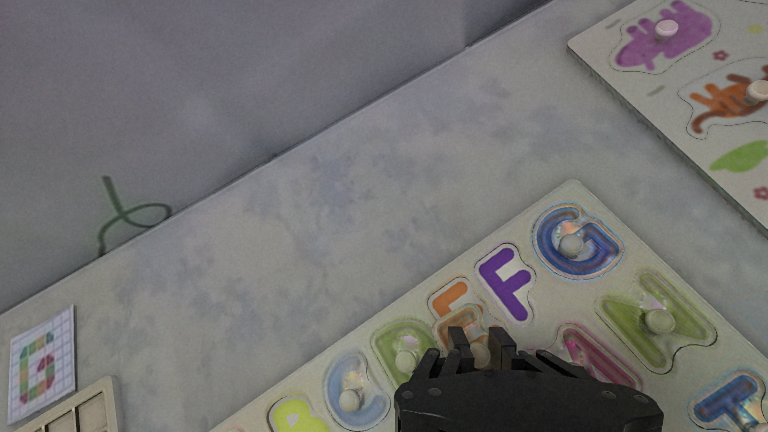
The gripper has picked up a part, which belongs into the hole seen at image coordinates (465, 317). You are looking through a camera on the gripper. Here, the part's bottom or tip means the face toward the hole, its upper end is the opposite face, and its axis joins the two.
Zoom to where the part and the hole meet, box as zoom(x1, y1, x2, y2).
zoom(290, 152, 570, 432)
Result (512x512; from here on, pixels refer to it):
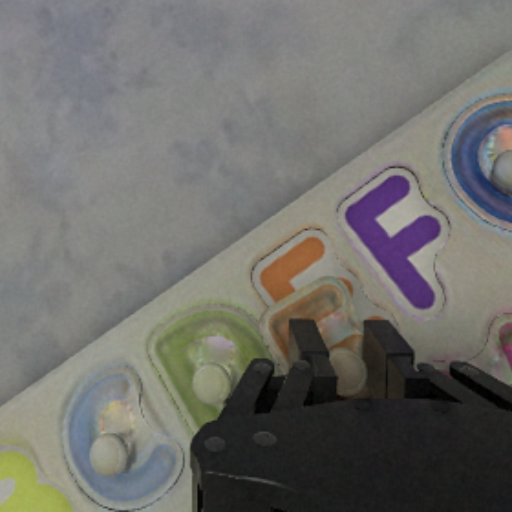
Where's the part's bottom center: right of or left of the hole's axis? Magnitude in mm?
3.7 mm right
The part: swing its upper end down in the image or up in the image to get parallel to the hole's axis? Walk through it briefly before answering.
Bottom at [336, 361]
10 mm back along its center line: [343, 359]
If it were straight, that would be at [334, 362]
The difference has a component of 2.9 px up in the image
At about 3.8 px/mm, that's 2.9 / 3.8 = 0.8 mm
Its upper end leans asin(0.8 / 10) = 5° that way, so its bottom points down in the image
Answer: Down
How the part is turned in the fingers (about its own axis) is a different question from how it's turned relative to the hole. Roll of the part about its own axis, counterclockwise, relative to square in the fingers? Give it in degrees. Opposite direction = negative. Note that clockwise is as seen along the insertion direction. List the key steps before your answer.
Across its bottom, its midline runs from [291, 293] to [384, 436]
Square in the fingers, that would run from [329, 282] to [343, 448]
So it's rolled about 31° counterclockwise
Answer: 31
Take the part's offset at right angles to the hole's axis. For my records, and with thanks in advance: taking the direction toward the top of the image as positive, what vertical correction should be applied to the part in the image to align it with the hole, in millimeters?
+18.1 mm
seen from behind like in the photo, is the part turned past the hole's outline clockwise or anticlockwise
clockwise
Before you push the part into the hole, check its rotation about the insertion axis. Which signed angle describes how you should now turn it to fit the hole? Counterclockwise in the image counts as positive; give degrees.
+4°
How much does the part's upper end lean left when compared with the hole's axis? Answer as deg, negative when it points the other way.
-15
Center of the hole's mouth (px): [321, 302]
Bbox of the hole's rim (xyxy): [242, 217, 409, 395]
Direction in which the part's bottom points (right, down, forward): [0.01, 0.42, 0.91]
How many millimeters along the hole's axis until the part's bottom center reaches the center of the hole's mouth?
Hard to tell when looking along the axis: probably 0 to 24 mm. A look from the side would help.
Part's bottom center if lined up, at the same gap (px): [318, 298]
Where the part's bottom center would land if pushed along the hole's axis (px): [338, 360]
